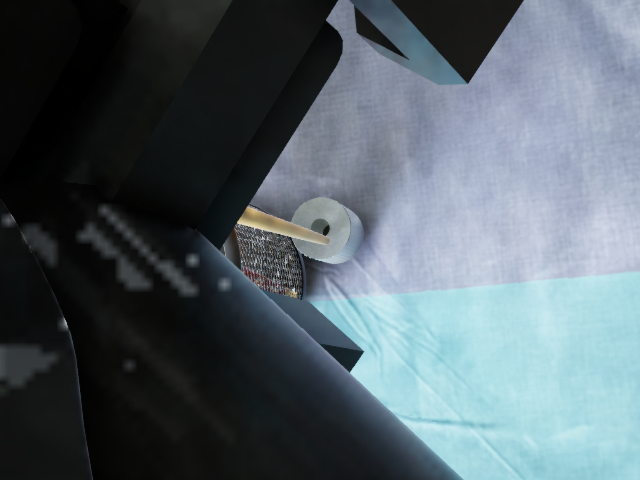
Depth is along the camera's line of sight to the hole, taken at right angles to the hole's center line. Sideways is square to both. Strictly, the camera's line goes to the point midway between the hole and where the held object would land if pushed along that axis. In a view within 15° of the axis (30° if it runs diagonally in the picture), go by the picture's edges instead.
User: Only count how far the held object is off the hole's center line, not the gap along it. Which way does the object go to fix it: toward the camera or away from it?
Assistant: Away from the camera, 6.4 mm.
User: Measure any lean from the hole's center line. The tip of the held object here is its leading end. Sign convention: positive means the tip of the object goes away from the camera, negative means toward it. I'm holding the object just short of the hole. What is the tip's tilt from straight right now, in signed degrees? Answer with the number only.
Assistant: -11
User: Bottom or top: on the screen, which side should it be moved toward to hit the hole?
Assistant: top
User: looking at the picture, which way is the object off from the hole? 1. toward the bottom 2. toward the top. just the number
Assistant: 1
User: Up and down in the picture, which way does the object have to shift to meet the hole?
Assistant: Up
